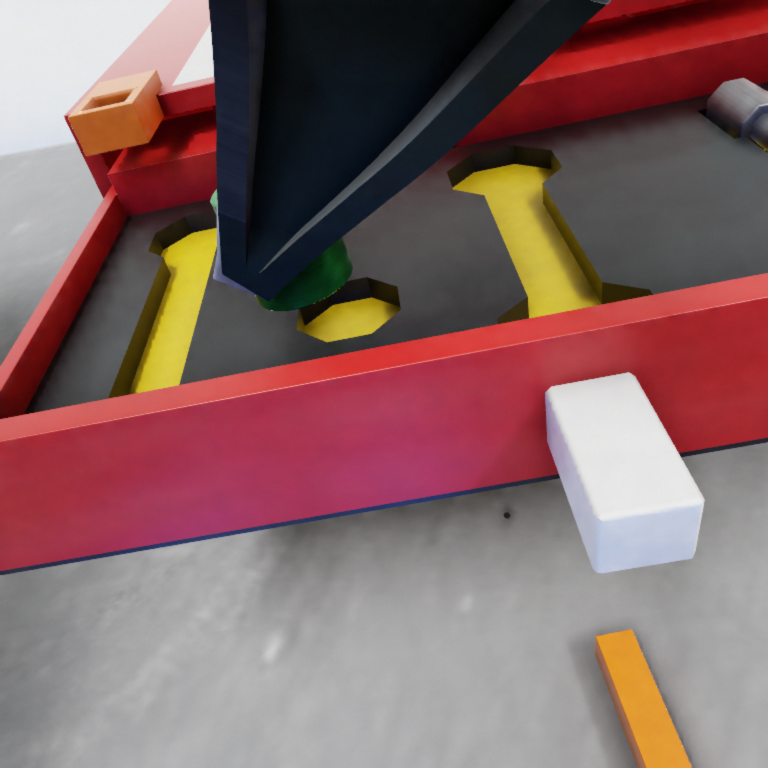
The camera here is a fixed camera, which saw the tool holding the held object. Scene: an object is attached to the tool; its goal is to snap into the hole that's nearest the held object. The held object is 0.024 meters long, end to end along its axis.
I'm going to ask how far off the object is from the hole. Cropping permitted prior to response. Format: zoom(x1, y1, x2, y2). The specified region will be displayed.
zoom(190, 130, 520, 460)
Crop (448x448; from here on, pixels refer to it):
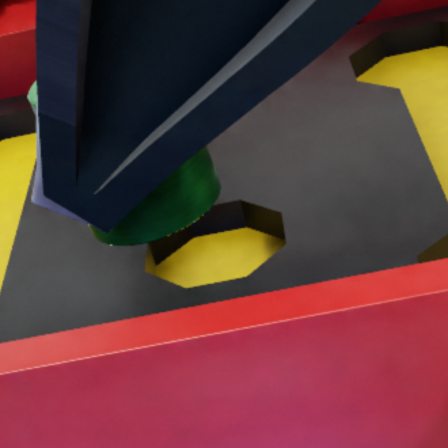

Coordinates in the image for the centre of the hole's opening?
(214, 241)

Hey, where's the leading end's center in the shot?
(156, 207)

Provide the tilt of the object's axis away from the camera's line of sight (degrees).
65

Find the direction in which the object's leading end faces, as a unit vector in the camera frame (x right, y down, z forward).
[0.29, 0.76, 0.58]

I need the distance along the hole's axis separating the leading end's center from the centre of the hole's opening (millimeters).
11.3

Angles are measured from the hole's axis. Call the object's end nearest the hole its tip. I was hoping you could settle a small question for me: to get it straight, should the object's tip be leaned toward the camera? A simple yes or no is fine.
No

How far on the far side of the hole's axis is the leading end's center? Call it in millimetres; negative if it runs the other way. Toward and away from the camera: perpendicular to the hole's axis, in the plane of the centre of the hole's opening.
-3.4

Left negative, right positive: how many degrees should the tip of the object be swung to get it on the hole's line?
-6°
